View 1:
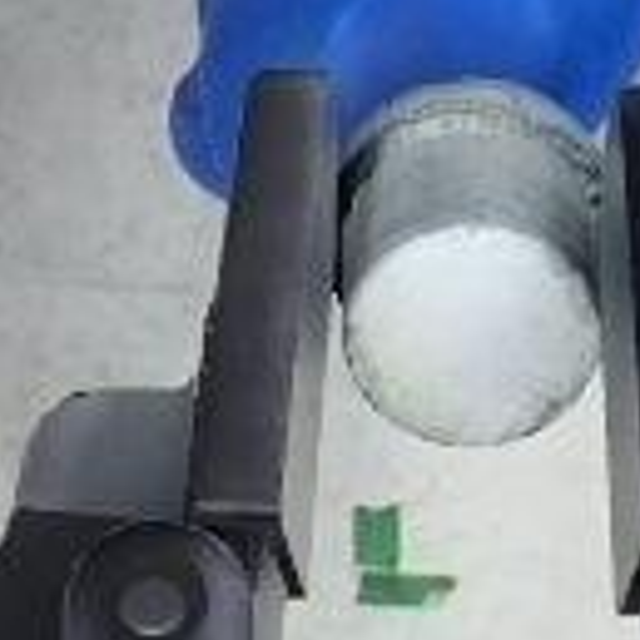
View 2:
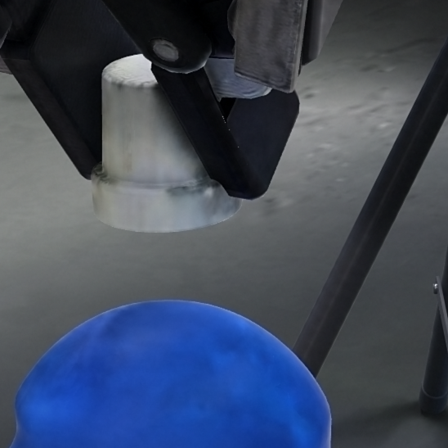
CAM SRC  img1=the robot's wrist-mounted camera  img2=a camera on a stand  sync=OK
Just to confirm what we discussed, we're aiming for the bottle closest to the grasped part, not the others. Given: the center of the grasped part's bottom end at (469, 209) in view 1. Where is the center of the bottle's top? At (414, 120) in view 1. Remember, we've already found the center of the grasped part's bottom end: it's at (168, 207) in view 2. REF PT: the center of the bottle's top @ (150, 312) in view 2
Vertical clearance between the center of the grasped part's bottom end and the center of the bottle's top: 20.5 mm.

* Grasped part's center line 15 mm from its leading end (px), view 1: (471, 285)
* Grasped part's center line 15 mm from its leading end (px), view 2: (162, 123)
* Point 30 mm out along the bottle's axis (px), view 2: (136, 153)
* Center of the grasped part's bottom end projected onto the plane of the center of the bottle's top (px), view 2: (176, 316)
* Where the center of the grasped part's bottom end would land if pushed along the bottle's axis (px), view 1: (464, 114)

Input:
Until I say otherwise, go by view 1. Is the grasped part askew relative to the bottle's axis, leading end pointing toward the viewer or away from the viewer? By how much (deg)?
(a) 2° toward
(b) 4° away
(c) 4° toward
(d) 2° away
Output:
b

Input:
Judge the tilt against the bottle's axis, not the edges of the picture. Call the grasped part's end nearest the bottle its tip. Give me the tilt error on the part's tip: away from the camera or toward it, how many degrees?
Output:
Away from the camera, 4°

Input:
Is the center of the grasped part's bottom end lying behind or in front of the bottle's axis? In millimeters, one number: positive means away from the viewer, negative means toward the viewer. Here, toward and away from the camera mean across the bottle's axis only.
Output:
-0.5

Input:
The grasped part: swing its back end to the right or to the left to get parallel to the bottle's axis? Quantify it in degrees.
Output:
1° right

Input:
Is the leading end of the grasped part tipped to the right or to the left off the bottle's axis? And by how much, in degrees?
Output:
1° right
